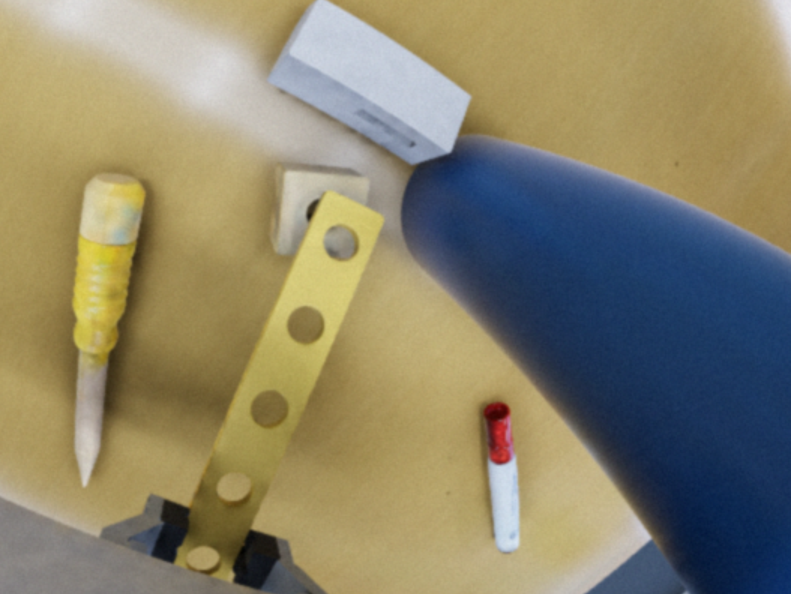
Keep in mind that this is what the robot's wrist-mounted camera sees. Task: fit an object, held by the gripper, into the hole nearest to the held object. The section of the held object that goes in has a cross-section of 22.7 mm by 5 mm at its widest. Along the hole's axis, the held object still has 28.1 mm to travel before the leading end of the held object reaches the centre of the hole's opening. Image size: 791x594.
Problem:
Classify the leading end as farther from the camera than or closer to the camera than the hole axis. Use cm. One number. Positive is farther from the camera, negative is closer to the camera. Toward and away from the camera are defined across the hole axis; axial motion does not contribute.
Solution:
0.63
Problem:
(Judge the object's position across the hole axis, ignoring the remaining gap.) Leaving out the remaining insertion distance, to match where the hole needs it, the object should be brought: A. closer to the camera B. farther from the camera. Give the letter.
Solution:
A
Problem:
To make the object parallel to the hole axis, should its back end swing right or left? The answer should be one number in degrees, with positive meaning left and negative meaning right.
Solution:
-1
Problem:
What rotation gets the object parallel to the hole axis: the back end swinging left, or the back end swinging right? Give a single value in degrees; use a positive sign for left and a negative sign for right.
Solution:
-1
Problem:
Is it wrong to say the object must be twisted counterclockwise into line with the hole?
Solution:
Yes
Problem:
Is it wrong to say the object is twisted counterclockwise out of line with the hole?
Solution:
No
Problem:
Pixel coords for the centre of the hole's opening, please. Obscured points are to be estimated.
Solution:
(386,128)
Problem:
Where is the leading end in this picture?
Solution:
(355,202)
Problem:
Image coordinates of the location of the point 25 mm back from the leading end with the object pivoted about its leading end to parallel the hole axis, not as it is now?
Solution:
(328,268)
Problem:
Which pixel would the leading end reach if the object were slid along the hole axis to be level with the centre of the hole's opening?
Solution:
(384,136)
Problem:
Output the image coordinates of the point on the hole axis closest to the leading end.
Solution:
(357,196)
